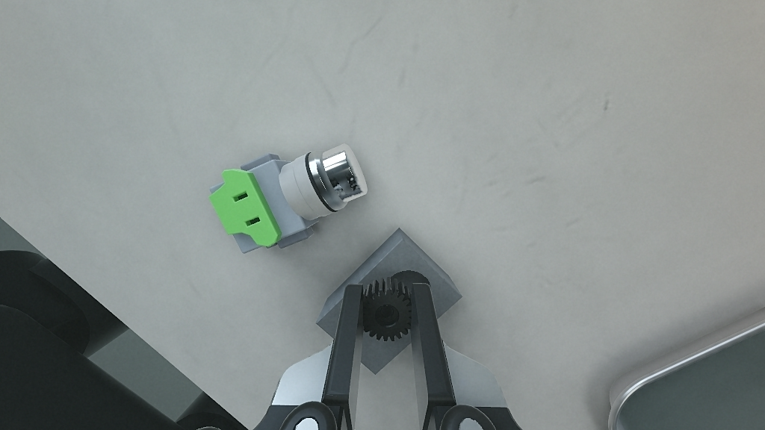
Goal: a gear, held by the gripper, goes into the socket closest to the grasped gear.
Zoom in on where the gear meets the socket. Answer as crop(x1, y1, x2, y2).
crop(330, 230, 490, 390)
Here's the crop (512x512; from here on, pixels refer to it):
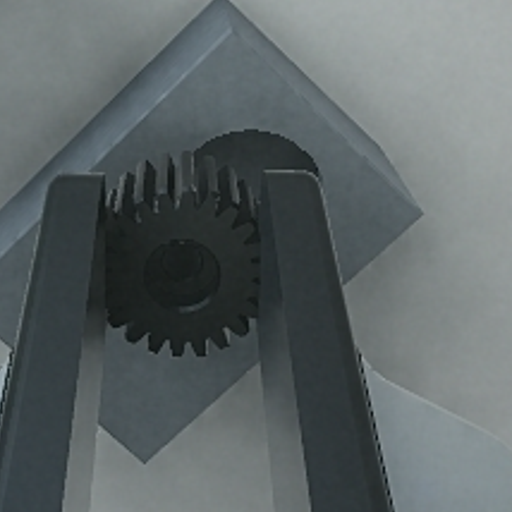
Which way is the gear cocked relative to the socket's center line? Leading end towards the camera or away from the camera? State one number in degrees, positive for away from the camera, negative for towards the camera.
+2
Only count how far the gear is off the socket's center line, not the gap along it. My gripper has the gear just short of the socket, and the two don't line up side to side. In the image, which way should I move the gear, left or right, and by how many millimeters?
Right, 9.8 mm
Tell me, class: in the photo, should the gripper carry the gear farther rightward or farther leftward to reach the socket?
It should carry it farther rightward.
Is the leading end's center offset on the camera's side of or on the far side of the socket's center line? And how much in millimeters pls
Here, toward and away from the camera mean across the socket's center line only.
3.9 mm to the camera's side
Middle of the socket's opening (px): (249, 203)
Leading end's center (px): (181, 227)
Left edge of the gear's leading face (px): (101, 235)
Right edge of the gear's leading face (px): (262, 219)
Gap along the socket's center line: 11.9 mm
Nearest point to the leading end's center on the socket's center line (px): (257, 246)
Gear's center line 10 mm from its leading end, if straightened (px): (182, 270)
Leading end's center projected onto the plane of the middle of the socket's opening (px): (181, 186)
